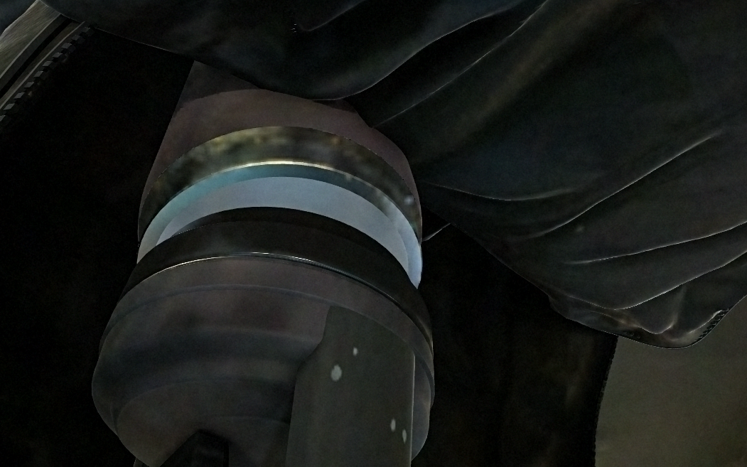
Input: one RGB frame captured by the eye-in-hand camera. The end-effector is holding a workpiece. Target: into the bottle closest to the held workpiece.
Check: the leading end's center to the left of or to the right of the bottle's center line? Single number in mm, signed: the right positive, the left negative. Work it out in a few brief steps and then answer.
Leading end at [284, 301], bottle at [283, 280]
Gap along the axis ≈ 7.0 mm
Pushed straight in, it lands at [284, 282]
Its miss has a component of 1.3 px to the right
Scale that way ≈ 3.62 px/mm
Offset = 1.3 / 3.62 = 0.4 mm
=> +0.4

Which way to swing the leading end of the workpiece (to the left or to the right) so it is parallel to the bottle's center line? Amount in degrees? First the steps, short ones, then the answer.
Leading end at [284, 301]
30 mm back along its center line: [263, 411]
If it were straight, that would be at [282, 404]
The difference has a component of 19.7 px to the left
At about 4.54 px/mm, that's 19.7 / 4.54 = 4.3 mm
Its tail end leans asin(4.3 / 30) = 8° that way, so its leading end points to the right
=> left, 8 degrees

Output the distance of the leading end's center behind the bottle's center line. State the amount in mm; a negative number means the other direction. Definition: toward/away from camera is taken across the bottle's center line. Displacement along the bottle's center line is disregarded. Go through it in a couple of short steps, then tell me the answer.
Leading end at [284, 301], bottle at [283, 280]
Gap along the axis ≈ 7.0 mm
Pushed straight in, it lands at [284, 282]
Its miss has a component of 2.2 px away from the viewer
Scale that way ≈ 2.56 px/mm
Offset = 2.2 / 2.56 = 0.9 mm
=> +0.9

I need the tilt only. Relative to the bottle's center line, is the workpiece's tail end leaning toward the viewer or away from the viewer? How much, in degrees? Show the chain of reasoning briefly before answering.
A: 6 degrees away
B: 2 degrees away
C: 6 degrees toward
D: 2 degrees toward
If it were straight, the workpiece would be seen about 48° from end-on
It's seen about 54° from end-on
Its tail end leans 54 - 48 = 6° away from the viewer, so its leading end points toward the viewer
=> A

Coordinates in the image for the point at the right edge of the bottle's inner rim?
[407, 279]

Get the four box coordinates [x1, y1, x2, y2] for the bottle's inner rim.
[151, 176, 407, 360]

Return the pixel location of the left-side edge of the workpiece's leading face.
[155, 287]

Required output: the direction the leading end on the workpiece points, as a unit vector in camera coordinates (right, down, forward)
[0.07, -0.65, 0.76]
